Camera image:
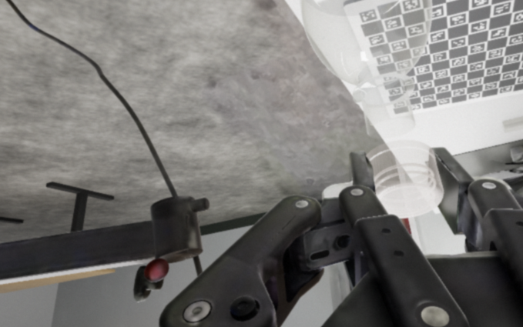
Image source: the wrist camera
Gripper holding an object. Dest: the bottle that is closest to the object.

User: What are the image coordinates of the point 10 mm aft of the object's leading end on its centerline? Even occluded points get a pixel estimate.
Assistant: [402, 181]
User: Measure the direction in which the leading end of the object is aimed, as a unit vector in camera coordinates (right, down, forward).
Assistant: [-0.03, -0.75, 0.66]
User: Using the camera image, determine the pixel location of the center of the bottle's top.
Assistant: [384, 95]
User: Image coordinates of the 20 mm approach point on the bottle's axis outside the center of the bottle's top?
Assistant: [392, 131]
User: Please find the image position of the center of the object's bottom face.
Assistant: [398, 161]
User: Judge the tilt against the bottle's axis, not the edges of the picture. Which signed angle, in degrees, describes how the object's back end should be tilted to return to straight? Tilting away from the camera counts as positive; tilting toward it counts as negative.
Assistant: +16.1°
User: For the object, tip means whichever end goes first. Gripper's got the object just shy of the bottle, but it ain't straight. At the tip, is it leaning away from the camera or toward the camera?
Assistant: Away
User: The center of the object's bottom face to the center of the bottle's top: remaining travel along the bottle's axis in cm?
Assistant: 3.89 cm
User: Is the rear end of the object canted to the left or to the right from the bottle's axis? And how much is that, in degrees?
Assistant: 1.0° left
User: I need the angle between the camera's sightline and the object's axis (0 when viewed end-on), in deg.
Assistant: 56.3
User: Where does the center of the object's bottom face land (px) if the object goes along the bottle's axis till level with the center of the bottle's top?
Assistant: [381, 85]
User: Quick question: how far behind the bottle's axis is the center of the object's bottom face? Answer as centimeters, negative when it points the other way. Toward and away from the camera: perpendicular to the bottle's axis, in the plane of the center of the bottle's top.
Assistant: -1.08
